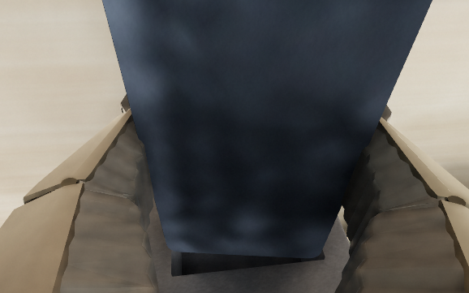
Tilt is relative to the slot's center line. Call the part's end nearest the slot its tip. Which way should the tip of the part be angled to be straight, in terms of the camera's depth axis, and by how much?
Away from the camera, 4°
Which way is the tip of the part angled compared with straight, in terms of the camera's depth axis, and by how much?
Toward the camera, 4°
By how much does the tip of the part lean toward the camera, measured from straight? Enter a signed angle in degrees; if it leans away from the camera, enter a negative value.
4°
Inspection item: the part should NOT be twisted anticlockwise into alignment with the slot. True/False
False
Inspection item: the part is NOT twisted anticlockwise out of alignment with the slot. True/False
True
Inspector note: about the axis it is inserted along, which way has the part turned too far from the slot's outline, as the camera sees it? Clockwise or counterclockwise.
clockwise
